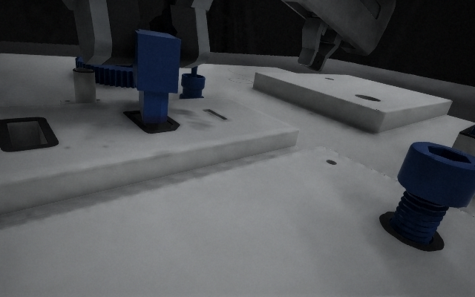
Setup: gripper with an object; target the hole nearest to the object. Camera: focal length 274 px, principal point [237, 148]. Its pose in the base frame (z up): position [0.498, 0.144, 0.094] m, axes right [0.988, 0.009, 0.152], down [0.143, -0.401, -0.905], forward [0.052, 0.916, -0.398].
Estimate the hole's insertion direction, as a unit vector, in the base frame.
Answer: [0.00, 0.00, -1.00]

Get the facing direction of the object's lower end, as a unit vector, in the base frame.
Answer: [-0.01, 0.00, -1.00]

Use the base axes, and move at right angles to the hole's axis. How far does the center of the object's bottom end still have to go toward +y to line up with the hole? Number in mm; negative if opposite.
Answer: 0.6

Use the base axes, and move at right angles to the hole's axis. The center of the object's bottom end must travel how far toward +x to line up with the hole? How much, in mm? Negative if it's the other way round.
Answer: 0.0

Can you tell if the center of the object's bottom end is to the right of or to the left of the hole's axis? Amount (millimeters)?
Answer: left, 0.2 mm

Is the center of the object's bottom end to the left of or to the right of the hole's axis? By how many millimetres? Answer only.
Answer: left, 0.2 mm

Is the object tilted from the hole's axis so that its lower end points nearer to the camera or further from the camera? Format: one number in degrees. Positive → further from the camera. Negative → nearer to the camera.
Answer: 0

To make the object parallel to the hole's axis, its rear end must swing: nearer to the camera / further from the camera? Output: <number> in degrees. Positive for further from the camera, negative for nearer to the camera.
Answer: 0
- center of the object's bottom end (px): [152, 114]
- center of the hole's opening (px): [152, 120]
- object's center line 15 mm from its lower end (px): [154, 71]
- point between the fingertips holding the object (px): [151, 66]
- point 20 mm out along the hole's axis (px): [154, 62]
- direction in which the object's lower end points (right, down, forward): [-0.16, 0.90, 0.40]
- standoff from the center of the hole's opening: 2.2 mm
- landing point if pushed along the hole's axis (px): [152, 120]
